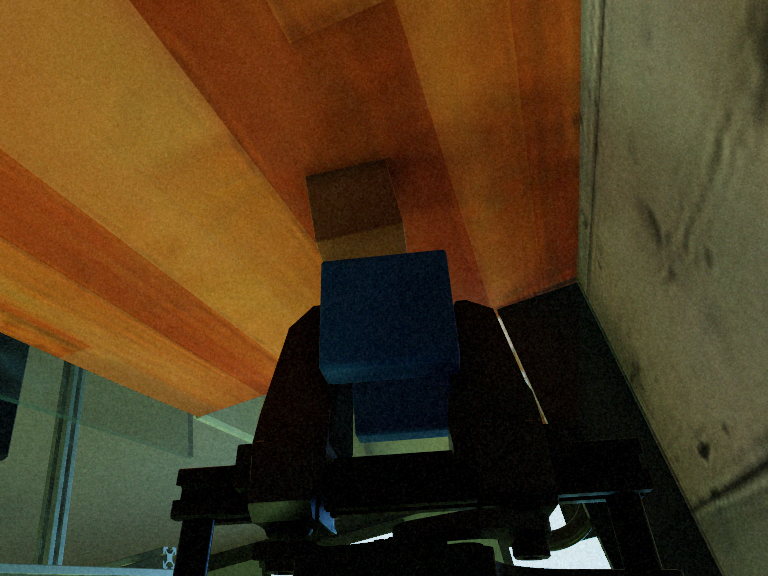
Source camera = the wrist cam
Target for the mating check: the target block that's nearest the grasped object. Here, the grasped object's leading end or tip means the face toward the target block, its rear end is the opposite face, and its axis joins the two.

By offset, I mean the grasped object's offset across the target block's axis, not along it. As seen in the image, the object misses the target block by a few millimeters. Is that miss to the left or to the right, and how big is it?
To the right, 5 mm
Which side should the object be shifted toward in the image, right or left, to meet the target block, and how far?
Left, 5 mm
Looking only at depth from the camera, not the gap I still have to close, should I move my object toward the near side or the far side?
Toward the far side.
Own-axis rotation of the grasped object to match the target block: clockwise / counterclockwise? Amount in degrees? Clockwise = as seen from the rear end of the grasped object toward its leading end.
0°
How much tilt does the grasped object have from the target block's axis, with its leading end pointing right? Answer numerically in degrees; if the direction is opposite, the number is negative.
9
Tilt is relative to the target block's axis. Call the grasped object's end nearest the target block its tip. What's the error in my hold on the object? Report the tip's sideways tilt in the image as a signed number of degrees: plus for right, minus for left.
9°
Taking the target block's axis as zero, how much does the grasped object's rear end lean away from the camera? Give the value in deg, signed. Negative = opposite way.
1
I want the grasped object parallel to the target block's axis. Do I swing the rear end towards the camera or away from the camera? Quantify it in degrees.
1° towards
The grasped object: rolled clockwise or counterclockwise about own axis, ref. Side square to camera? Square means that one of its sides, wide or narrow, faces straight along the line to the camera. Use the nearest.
Counterclockwise
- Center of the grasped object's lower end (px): (394, 313)
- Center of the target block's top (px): (366, 259)
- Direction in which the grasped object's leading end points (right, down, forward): [-0.05, -0.85, 0.53]
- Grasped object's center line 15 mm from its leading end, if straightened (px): (405, 361)
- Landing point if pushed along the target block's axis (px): (373, 230)
